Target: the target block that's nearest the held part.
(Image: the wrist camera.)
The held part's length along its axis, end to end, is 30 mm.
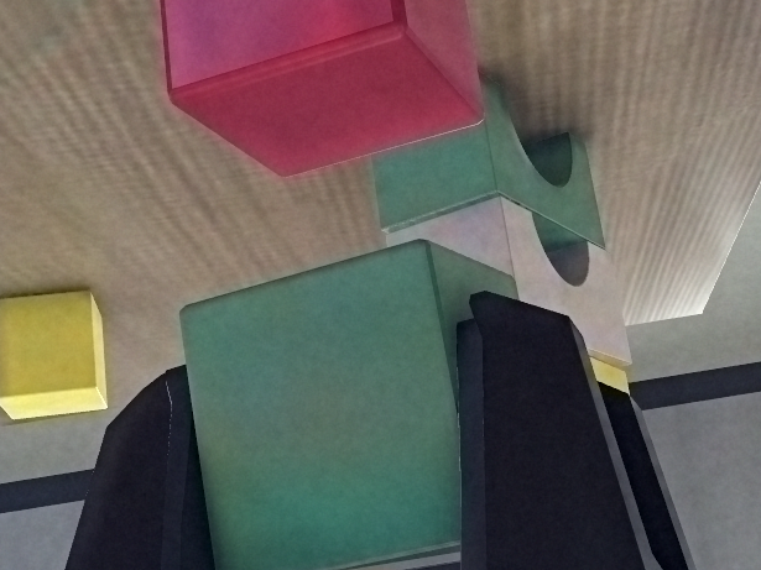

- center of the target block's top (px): (336, 115)
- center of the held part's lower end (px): (355, 288)
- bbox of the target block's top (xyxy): [163, 30, 489, 182]
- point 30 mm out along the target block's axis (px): (368, 359)
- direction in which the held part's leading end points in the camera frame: [-0.19, -0.95, 0.23]
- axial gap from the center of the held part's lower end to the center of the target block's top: 21.7 mm
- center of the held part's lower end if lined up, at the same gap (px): (359, 288)
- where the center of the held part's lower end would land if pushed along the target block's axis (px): (333, 115)

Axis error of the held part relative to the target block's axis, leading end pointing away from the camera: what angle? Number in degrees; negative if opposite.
-5

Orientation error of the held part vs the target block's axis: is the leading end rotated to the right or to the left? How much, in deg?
3° left

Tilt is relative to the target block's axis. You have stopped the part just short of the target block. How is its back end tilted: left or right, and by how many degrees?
Right, 3°

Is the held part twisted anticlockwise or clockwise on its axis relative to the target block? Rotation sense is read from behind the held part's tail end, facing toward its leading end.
anticlockwise

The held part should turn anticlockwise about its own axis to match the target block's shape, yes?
no
